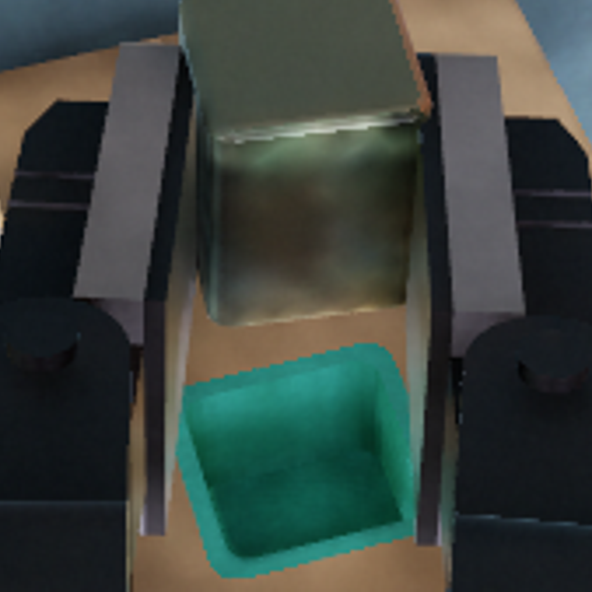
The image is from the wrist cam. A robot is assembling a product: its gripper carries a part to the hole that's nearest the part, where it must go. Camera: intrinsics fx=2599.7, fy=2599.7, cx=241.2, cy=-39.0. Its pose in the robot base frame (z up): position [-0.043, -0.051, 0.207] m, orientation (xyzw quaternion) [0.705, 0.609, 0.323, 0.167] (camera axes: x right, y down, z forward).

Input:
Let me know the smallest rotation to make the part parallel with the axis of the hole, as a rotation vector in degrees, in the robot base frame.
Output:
[0, 0, 3]

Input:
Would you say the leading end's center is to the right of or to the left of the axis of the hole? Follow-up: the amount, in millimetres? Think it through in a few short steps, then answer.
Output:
Leading end at (296, 244), hole at (304, 456)
Gap along the axis ≈ 28.5 mm
Pushed straight in, it lands at (307, 452)
Its miss has a component of 3.3 px to the right
Scale that way ≈ 10.77 px/mm
Offset = 3.3 / 10.77 = 0.3 mm
So: 0.3 mm right

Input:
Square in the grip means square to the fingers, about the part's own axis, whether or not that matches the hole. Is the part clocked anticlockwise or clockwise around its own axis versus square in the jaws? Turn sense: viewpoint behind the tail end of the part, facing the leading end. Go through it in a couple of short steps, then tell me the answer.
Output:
Across its leading end, its midline runs from (192, 256) to (399, 232)
Square in the fingers, that would run from (191, 240) to (401, 248)
So it's rolled about 12° anticlockwise
So: Anticlockwise

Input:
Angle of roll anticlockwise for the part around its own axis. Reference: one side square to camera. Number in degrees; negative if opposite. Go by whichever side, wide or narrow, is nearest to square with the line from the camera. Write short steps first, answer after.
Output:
Across its leading end, its midline runs from (192, 256) to (399, 232)
Square to the camera, that would run from (191, 240) to (401, 247)
So it's rolled about 12° anticlockwise
So: 12

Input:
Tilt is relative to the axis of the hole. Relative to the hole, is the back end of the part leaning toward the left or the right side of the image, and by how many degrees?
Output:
Toward the right side, 3 degrees

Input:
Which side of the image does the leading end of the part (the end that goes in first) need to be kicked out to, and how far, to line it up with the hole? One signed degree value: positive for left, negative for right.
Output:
-3°

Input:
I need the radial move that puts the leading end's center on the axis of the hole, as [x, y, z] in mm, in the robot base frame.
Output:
[0.0, -0.4, 0.4]

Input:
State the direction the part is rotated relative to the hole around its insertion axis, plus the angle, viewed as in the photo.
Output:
clockwise, 5°

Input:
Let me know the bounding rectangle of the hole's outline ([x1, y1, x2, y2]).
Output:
[179, 356, 435, 564]

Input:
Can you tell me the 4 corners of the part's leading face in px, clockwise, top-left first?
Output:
(177, 182), (377, 159), (422, 309), (209, 335)

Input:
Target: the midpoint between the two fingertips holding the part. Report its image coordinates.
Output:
(303, 189)

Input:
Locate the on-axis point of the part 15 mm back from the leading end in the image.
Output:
(300, 117)

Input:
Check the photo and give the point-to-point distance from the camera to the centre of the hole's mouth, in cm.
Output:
24.6 cm

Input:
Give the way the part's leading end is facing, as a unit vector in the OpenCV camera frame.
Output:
[-0.01, 0.76, 0.65]
